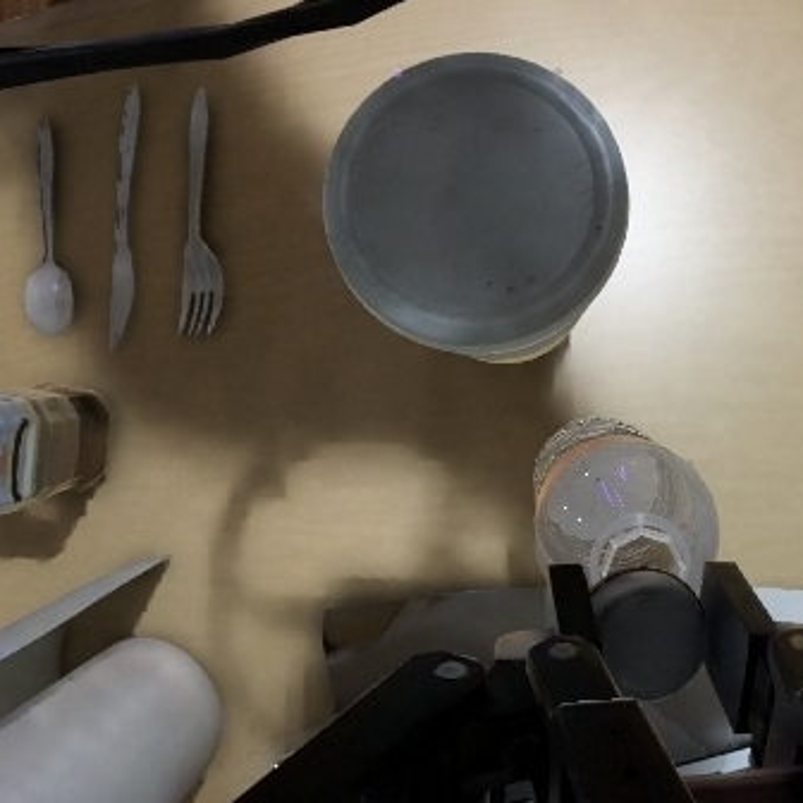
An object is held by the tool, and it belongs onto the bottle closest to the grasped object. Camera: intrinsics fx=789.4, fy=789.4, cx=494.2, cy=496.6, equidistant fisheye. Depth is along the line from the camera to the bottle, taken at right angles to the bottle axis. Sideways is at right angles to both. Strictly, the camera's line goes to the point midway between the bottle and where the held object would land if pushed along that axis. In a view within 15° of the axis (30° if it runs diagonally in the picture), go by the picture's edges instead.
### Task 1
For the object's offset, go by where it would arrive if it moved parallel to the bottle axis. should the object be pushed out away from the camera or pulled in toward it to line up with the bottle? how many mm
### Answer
pushed out away from the camera, 4 mm
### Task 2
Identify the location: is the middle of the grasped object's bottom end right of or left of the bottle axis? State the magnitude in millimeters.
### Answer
Left, 7 mm
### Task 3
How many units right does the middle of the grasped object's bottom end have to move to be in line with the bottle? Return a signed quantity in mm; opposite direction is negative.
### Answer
7
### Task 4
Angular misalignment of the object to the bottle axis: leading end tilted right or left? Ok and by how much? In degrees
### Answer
Left, 5 degrees
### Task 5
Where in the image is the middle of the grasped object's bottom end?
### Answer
[639, 632]
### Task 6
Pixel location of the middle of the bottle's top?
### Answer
[644, 572]
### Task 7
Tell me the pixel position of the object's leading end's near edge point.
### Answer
[611, 572]
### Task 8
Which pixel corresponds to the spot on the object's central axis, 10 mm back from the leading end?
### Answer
[648, 643]
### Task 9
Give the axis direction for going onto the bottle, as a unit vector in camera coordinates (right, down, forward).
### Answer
[0.05, -0.16, 0.99]
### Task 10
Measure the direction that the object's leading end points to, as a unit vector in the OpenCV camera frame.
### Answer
[0.00, -0.06, 1.00]
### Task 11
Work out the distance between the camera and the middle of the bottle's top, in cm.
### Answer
23.1 cm
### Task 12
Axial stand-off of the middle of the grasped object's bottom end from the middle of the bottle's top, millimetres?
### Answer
56 mm
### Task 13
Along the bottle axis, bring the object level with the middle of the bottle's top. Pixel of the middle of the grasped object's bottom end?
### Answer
[615, 569]
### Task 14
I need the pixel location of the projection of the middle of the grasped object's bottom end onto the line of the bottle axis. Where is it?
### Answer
[676, 635]
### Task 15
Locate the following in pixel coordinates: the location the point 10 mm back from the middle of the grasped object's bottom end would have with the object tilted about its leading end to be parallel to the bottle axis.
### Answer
[645, 647]
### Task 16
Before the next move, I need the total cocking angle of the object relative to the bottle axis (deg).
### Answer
7 degrees
